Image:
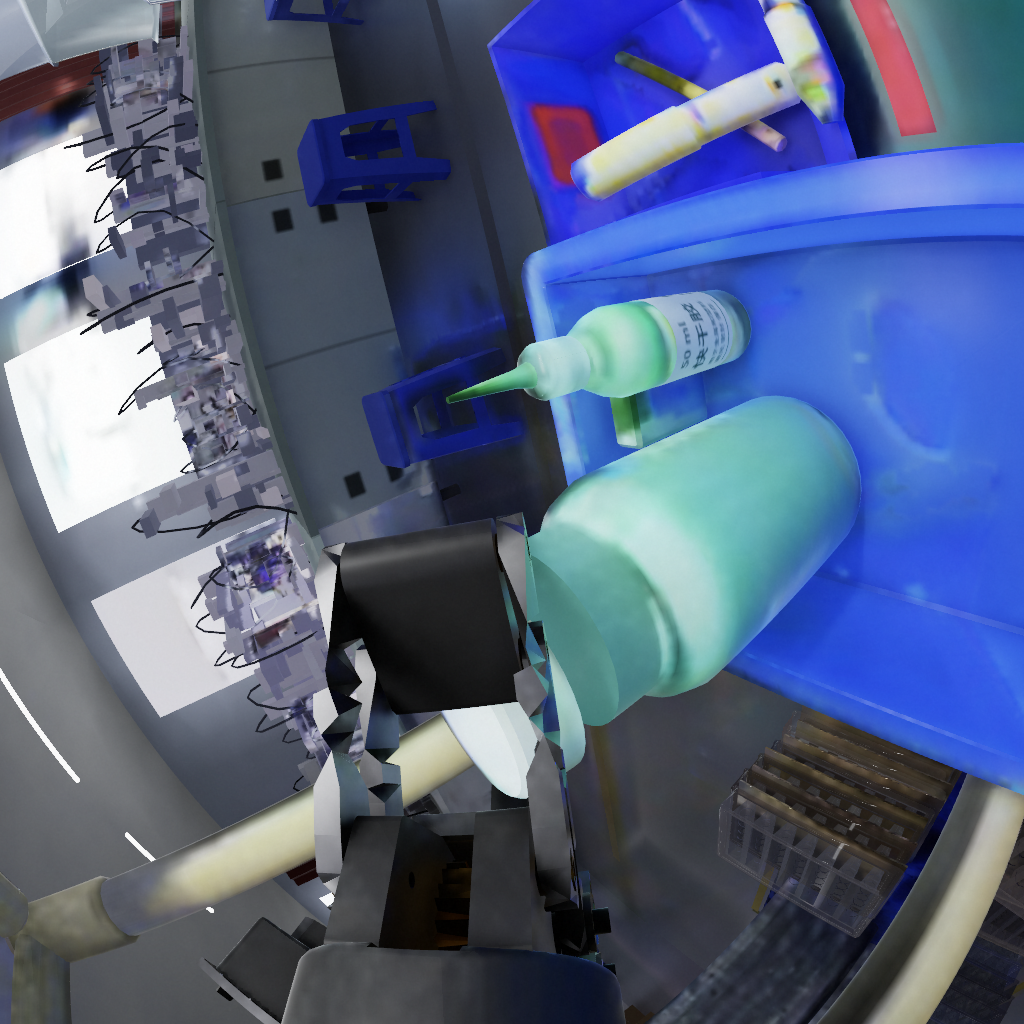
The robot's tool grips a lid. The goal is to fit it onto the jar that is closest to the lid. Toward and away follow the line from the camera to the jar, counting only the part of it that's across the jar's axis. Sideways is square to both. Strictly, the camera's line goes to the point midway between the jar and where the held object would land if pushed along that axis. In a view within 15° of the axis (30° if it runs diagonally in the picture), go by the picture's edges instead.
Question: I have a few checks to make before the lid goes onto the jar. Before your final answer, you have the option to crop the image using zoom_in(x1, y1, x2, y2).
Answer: zoom_in(440, 440, 790, 790)
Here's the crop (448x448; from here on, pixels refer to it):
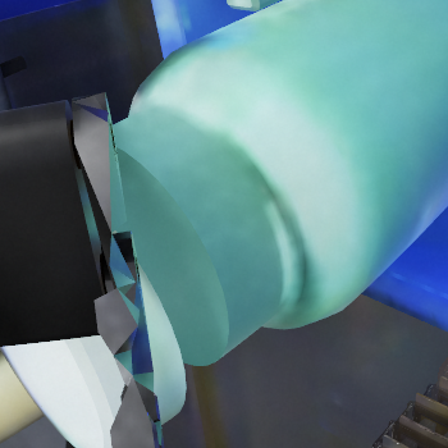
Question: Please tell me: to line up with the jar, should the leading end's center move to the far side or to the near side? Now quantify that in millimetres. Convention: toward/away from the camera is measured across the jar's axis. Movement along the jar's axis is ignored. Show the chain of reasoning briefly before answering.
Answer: Leading end at (94, 302), jar at (136, 258)
Gap along the axis ≈ 11.2 mm
Pushed straight on, it lands at (131, 279)
Its miss has a component of 15.7 px to the far side
Scale that way ≈ 1.62 px/mm
Offset = 15.7 / 1.62 = 9.7 mm
Answer: 9.7 mm to the near side
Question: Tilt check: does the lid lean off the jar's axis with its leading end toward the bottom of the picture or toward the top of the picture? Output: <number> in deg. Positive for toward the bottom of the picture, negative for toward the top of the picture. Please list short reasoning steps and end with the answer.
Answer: Leading end at (94, 302)
10 mm back along its center line: (59, 321)
If it were straight, that would be at (60, 323)
The difference has a component of 1.4 px toward the top of the picture
At about 4.24 px/mm, that's 1.4 / 4.24 = 0.3 mm
Its rear end leans asin(0.3 / 10) = 2° that way, so its leading end points toward the bottom of the picture
Answer: 2
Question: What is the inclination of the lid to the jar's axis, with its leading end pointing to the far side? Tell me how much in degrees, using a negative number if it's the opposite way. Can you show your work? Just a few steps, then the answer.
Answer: Leading end at (94, 302)
10 mm back along its center line: (59, 321)
If it were straight, that would be at (60, 323)
The difference has a component of 0.2 px to the near side
At about 1.08 px/mm, that's 0.2 / 1.08 = 0.2 mm
Its rear end leans asin(0.2 / 10) = 1° that way, so its leading end points to the far side
Answer: 1
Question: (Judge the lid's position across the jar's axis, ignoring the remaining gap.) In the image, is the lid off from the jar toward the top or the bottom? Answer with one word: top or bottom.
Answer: bottom
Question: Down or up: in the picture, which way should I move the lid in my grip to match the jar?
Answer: up
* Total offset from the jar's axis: 10.4 mm
